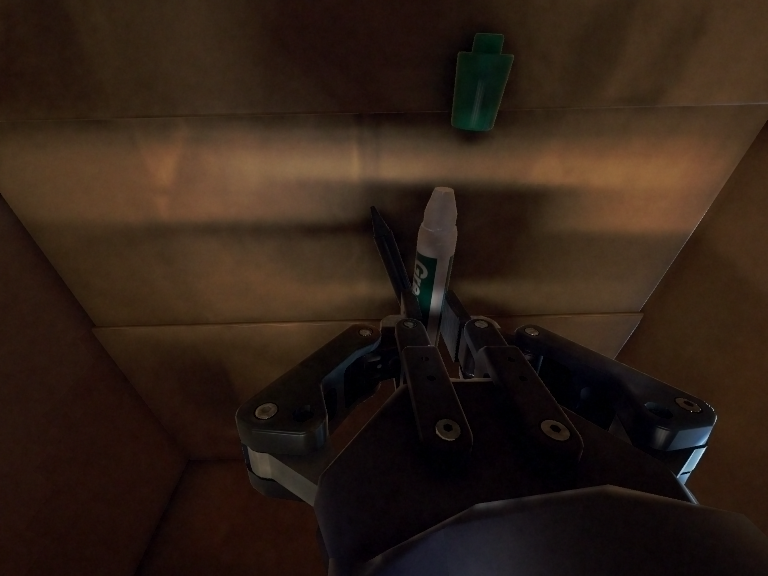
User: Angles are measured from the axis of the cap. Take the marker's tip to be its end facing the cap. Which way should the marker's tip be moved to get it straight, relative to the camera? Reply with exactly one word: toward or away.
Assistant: toward

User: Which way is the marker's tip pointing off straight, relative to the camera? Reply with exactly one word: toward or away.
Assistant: away

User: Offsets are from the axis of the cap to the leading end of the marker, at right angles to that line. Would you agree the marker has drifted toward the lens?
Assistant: Yes

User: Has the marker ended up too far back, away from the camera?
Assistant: No

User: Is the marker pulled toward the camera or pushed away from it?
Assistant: pulled

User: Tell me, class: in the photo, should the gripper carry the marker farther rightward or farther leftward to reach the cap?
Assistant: It should carry it farther rightward.

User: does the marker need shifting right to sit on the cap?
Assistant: yes

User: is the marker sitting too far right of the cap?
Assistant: no

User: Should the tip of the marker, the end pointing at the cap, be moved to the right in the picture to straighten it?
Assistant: Yes

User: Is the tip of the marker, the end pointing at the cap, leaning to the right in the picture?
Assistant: No

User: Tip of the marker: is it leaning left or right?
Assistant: Left.
